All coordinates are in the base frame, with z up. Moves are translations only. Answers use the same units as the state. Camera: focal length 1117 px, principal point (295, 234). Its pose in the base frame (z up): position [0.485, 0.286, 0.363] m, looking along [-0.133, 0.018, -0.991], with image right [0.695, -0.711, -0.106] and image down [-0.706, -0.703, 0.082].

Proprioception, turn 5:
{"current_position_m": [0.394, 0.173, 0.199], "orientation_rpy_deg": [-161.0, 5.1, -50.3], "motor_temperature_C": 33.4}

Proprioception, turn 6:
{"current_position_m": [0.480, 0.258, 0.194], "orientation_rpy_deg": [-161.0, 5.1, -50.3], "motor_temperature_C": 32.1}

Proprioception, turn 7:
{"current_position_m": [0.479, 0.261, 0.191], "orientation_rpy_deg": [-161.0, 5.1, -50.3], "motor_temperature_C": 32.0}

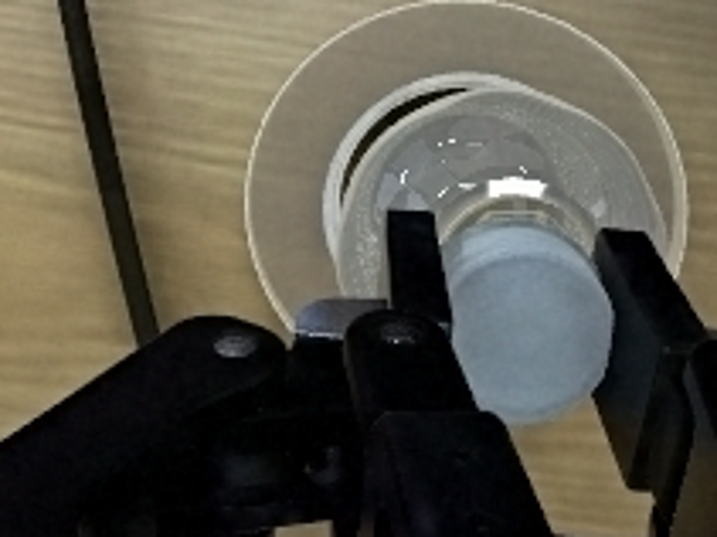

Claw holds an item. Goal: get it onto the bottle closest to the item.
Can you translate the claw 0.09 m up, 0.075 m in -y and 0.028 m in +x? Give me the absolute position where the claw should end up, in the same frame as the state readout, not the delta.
[0.507, 0.186, 0.281]
